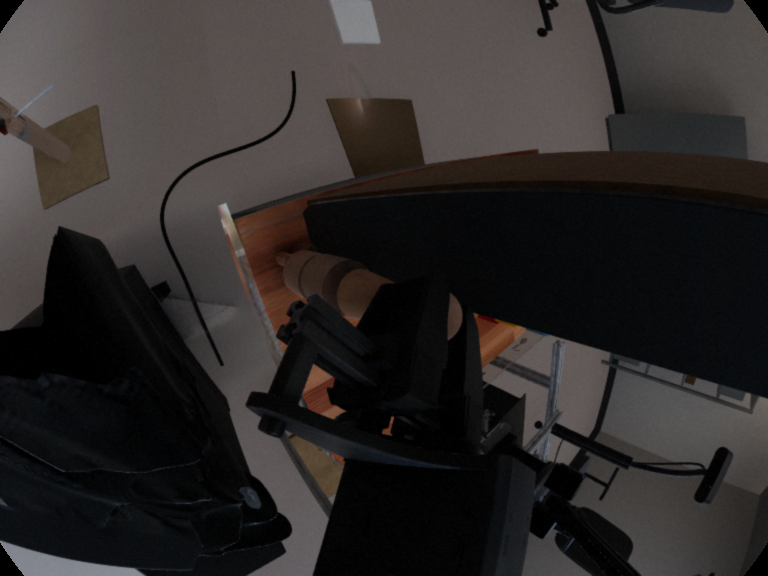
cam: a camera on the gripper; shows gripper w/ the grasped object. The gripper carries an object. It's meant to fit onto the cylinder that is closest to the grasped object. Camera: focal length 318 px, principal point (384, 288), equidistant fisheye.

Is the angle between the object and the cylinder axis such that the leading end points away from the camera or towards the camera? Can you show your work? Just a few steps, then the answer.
If it were straight, the object would be seen about 32° from end-on
It's seen about 34° from end-on
Its back end leans 34 - 32 = 2° away from the camera, so its leading end points towards the camera
Answer: towards

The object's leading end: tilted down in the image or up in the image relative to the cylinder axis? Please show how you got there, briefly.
Leading end at (358, 293)
50 mm back along its center line: (433, 315)
If it were straight, that would be at (427, 322)
The difference has a component of 8.3 px up in the image
At about 2.75 px/mm, that's 8.3 / 2.75 = 3.0 mm
Its back end leans asin(3.0 / 50) = 3° that way, so its leading end points down in the image
Answer: down

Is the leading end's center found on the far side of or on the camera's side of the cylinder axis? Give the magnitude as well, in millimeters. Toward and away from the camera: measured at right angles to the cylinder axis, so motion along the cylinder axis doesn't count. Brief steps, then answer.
Leading end at (358, 293), cylinder at (348, 288)
Gap along the axis ≈ 6.8 mm
Pushed straight on, it lands at (351, 291)
Its miss has a component of 4.2 px away from the camera
Scale that way ≈ 1.71 px/mm
Offset = 4.2 / 1.71 = 2.5 mm
Answer: 2.5 mm to the far side
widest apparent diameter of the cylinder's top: 57 px
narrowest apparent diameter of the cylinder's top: 49 px
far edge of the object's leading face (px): (376, 301)
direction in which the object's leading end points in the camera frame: [-0.61, -0.14, 0.78]
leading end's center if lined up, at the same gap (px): (354, 291)
